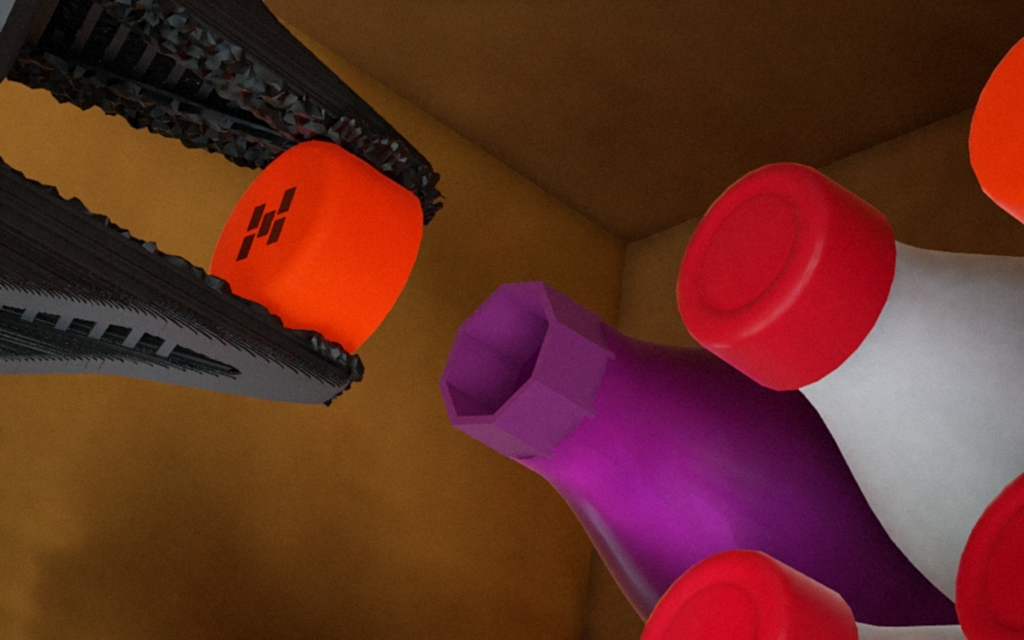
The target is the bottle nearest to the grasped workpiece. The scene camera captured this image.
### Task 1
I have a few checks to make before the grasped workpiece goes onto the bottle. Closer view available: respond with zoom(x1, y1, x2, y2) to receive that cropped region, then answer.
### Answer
zoom(170, 80, 670, 580)
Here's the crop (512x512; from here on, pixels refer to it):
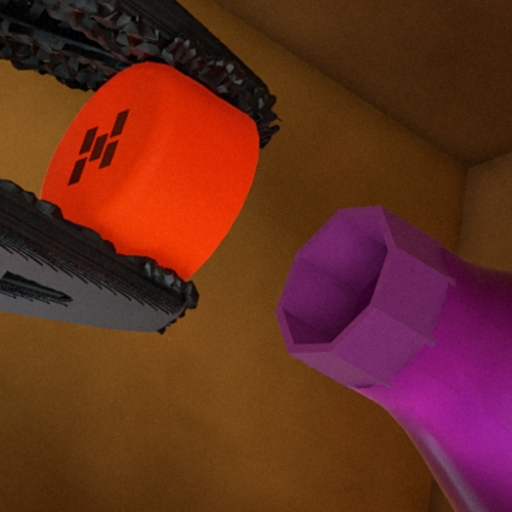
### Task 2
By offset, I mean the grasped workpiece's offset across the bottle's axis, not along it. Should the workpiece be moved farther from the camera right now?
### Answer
Yes
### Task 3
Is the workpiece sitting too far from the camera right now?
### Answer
No
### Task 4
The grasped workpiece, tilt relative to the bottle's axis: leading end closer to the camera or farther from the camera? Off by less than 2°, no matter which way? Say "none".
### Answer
Closer
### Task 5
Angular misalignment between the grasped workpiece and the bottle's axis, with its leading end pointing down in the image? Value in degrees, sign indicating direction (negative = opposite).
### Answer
1
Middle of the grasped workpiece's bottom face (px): (187, 203)
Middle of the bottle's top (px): (334, 279)
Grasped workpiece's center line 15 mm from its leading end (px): (104, 151)
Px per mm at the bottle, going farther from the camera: 3.8
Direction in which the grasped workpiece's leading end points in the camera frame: [0.74, 0.48, 0.48]
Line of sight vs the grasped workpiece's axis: 64°
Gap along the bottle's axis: 29.4 mm
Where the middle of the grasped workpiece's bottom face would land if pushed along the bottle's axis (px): (339, 294)
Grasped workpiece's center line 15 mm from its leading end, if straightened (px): (106, 155)
